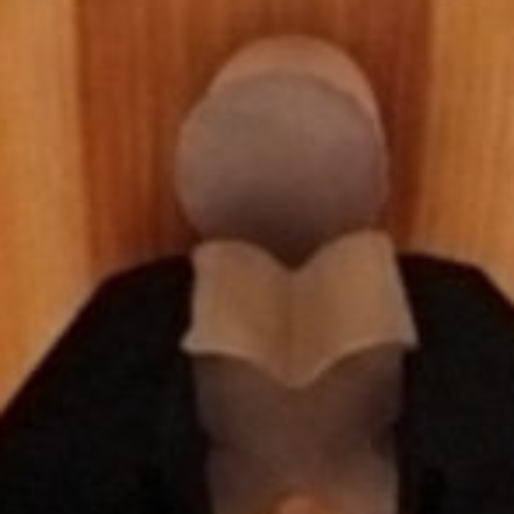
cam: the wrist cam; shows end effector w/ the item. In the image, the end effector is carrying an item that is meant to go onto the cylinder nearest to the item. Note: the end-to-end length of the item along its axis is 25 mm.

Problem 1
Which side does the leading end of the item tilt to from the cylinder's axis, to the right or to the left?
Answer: Left
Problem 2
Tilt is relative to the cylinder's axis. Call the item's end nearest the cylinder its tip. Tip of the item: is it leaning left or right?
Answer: Left.
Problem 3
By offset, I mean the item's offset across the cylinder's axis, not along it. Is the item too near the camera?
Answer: No
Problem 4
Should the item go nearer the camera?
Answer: Yes
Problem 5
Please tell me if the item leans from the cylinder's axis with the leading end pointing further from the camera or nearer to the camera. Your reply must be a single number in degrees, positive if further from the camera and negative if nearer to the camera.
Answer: -1
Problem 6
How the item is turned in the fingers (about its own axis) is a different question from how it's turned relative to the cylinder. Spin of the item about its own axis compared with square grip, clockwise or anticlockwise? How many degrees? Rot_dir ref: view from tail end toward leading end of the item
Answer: 0 degrees
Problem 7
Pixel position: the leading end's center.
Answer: (295, 320)
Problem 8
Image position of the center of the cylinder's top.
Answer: (280, 174)
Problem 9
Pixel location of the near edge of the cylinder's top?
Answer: (293, 68)
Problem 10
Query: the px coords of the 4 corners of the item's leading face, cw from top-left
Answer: (191, 238), (390, 228), (388, 393), (210, 400)
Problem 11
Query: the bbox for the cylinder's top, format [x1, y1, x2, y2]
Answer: [174, 68, 389, 272]
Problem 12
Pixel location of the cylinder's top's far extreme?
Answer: (268, 272)
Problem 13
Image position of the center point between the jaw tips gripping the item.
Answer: (296, 329)
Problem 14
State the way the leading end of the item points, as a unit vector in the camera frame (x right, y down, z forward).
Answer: [0.09, -0.44, 0.89]
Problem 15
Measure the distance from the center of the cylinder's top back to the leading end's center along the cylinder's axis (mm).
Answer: 10 mm
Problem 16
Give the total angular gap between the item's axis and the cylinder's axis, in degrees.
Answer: 4 degrees
